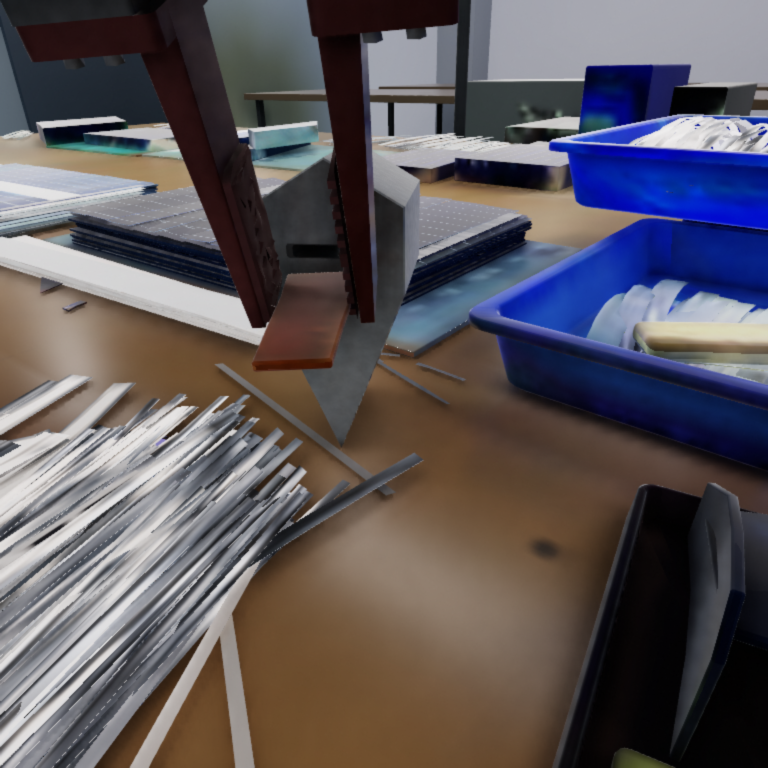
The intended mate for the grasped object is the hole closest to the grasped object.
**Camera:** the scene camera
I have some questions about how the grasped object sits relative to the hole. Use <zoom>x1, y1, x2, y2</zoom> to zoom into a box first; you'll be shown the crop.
<zoom>200, 200, 430, 430</zoom>
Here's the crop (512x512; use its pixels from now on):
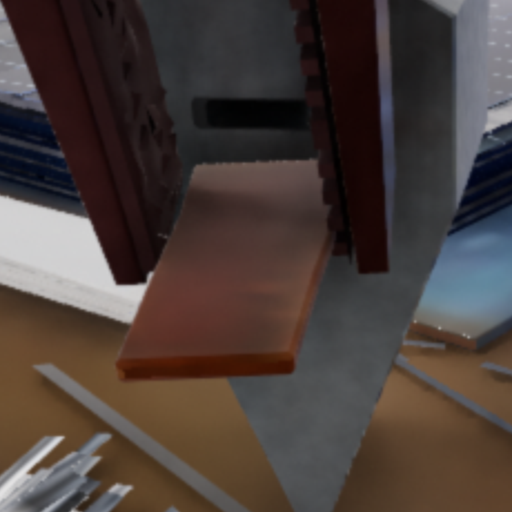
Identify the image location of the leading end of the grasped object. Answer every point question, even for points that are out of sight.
[273, 168]
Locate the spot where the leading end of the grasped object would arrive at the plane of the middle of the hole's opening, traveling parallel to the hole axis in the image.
[284, 154]
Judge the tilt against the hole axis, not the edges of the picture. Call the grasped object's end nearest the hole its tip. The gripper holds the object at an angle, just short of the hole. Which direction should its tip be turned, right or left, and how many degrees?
Right, 7 degrees
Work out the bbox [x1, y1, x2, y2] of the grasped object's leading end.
[194, 156, 353, 180]
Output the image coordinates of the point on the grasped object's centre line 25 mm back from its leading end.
[252, 229]
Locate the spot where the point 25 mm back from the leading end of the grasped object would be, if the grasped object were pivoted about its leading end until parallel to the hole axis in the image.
[227, 228]
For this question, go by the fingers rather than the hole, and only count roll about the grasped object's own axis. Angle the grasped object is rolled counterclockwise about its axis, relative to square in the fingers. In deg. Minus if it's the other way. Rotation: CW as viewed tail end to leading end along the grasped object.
-1
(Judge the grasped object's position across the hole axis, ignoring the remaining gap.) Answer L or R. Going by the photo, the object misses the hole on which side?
L
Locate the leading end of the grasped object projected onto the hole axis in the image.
[275, 127]
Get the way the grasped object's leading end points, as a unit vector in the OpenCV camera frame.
[0.02, -0.48, 0.88]
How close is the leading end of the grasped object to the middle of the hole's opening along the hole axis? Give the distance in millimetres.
7 mm
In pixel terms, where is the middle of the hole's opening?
[286, 114]
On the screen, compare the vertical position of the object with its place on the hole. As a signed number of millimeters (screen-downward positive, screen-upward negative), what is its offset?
+6 mm
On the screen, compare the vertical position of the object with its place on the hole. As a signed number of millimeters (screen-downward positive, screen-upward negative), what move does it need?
-6 mm
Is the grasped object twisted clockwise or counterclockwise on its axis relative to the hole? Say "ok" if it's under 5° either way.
ok
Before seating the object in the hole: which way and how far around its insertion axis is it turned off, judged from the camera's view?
counterclockwise 2°
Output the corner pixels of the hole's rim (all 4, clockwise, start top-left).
[204, 99], [368, 102], [369, 129], [207, 126]
